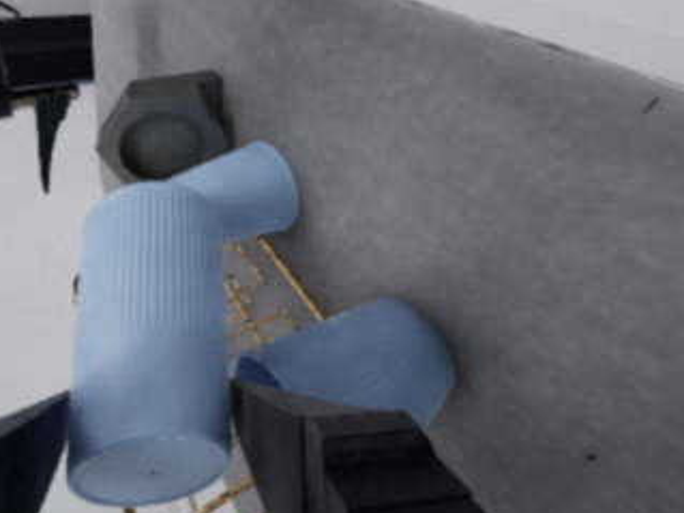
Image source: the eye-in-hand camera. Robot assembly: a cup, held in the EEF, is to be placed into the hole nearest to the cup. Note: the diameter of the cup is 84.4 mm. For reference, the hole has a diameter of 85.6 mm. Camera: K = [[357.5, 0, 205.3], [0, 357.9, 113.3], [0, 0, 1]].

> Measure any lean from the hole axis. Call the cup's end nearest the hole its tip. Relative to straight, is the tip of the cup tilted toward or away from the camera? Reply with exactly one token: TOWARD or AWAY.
AWAY
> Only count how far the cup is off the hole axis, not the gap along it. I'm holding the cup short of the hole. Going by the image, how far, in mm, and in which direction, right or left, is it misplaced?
7.0 mm, left
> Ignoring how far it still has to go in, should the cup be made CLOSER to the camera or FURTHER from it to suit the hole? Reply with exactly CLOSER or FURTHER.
FURTHER
